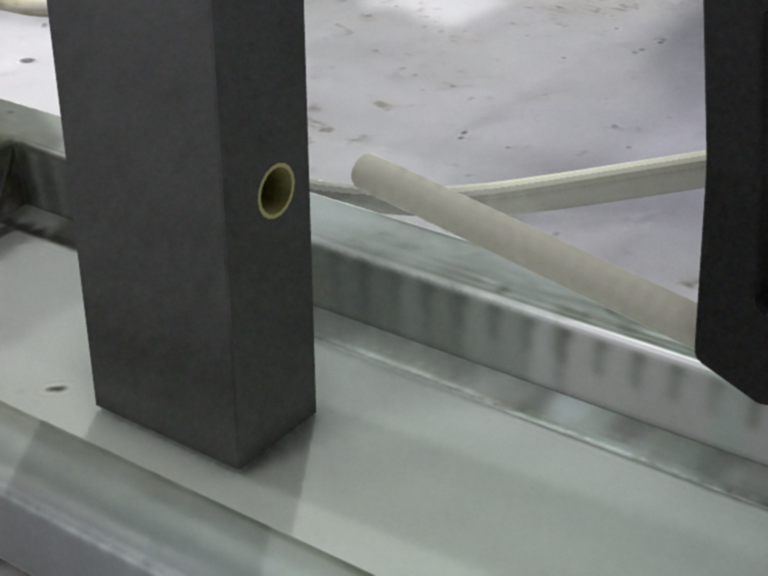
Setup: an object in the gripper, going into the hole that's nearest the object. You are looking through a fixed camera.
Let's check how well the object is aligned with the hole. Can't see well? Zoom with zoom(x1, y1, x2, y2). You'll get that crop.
zoom(190, 0, 490, 300)
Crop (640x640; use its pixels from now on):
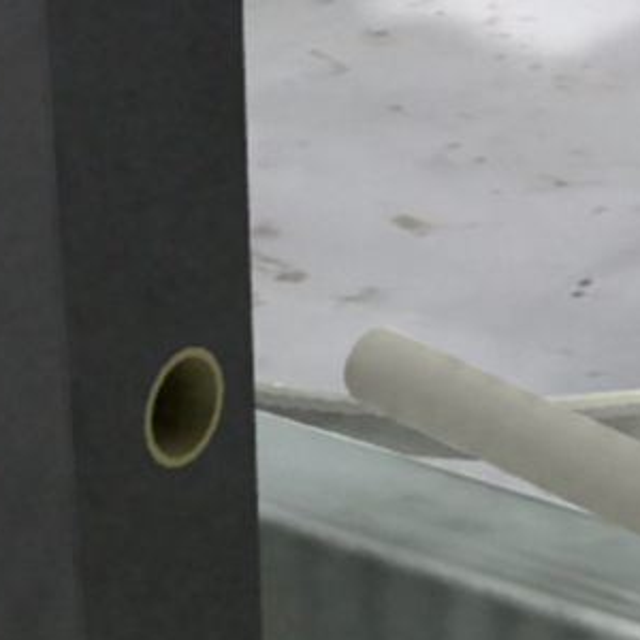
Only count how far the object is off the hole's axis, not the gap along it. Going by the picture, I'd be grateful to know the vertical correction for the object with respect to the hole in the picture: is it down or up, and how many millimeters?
Down, 8.8 mm
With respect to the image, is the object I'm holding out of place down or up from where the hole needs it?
up
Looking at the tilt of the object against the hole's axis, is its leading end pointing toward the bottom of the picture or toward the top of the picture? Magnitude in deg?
up, 8°
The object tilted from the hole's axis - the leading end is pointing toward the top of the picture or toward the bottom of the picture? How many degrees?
up, 8°
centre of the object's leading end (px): [366, 360]
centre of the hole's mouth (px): [184, 407]
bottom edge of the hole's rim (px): [169, 458]
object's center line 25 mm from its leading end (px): [592, 467]
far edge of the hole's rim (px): [214, 415]
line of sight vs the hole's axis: 54°
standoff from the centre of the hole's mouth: 17.6 mm
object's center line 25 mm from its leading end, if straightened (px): [605, 430]
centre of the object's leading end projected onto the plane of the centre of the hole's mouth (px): [212, 315]
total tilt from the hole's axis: 8°
